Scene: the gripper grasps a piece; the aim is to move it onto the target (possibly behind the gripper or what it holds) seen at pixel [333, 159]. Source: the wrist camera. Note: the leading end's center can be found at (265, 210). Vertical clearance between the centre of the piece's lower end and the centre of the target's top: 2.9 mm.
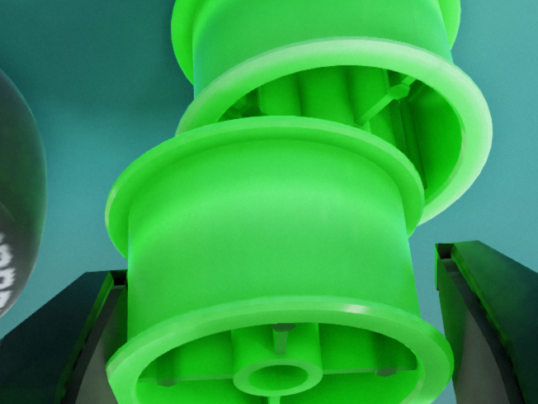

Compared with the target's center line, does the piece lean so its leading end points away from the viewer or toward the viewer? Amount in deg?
4° toward
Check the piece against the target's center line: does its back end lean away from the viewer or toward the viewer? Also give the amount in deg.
4° away
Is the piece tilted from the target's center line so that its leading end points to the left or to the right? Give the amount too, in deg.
0°
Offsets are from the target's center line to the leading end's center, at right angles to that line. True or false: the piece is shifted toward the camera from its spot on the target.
False
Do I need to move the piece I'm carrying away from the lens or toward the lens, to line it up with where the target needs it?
I need to move it toward the lens.
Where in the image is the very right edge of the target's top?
(494, 142)
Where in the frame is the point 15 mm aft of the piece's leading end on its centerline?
(275, 337)
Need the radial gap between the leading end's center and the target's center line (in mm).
8.7
